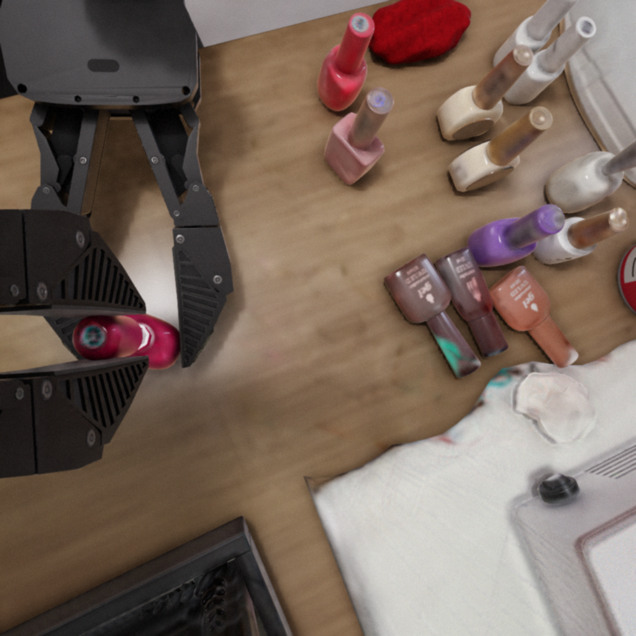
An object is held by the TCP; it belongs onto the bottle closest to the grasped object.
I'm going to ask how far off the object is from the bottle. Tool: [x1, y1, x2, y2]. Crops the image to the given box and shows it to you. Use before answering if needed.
[80, 290, 180, 390]
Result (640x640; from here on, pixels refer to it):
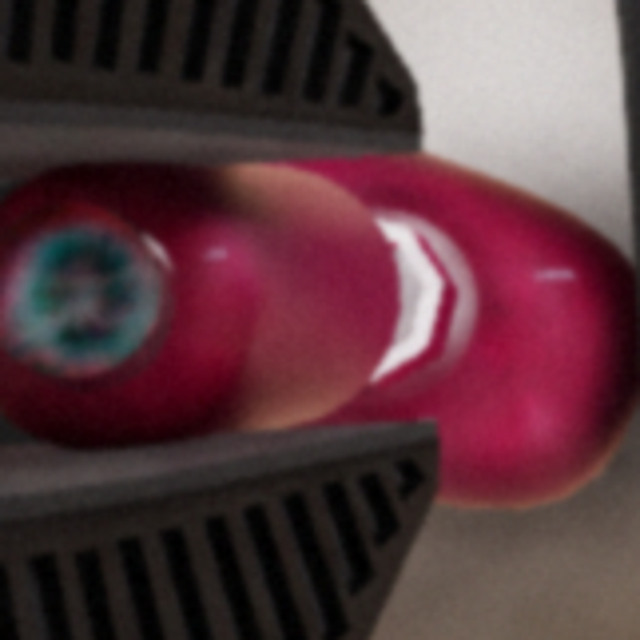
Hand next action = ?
Tilt the object's tail end 4.7° right and 5.0° up in the image, pivoting on its leading end. Shift the object 2 mm up in the image. Then slide it straight on.
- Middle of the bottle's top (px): (353, 297)
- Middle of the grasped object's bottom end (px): (269, 296)
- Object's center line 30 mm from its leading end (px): (123, 305)
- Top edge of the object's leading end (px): (271, 165)
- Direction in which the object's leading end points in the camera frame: [-0.09, 0.02, 1.00]
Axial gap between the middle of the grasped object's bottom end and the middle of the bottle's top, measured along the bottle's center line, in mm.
Can't tell exactly from nearly end-on: about 9 to 38 mm. A side view would settle it.
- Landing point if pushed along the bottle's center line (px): (355, 326)
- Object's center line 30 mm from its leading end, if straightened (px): (167, 261)
